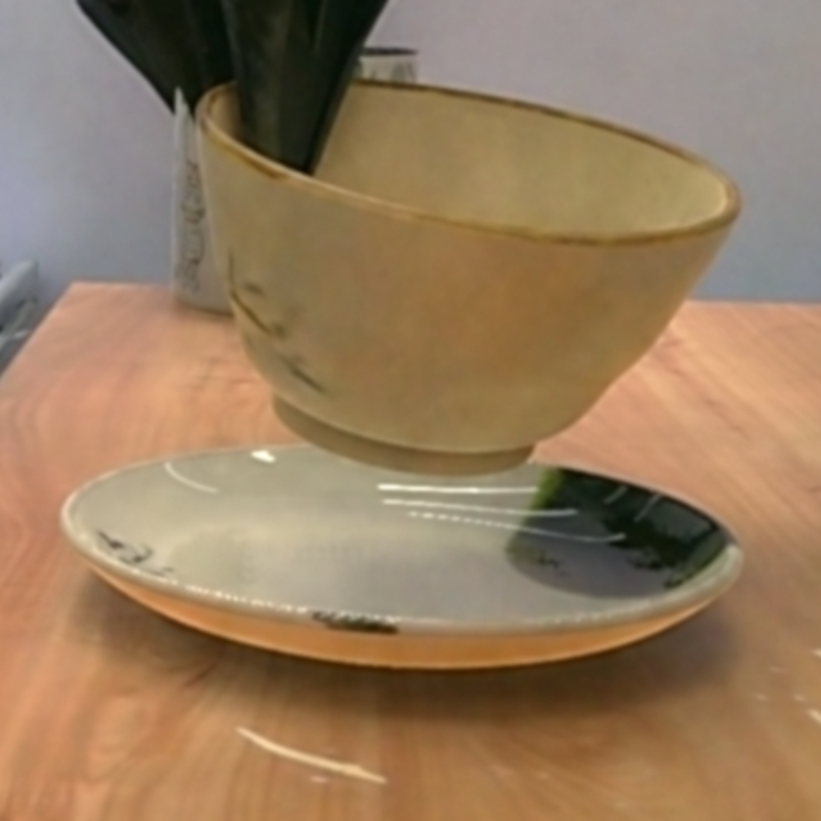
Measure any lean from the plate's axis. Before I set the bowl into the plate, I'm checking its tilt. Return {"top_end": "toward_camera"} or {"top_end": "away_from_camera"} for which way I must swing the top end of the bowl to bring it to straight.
{"top_end": "away_from_camera"}
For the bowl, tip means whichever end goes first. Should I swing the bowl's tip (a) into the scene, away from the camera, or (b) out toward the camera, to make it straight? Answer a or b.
b
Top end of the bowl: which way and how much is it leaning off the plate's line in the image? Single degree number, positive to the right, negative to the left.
7°
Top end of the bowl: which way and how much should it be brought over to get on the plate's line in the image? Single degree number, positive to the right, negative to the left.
-7°
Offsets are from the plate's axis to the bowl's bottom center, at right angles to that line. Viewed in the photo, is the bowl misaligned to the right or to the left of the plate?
Right
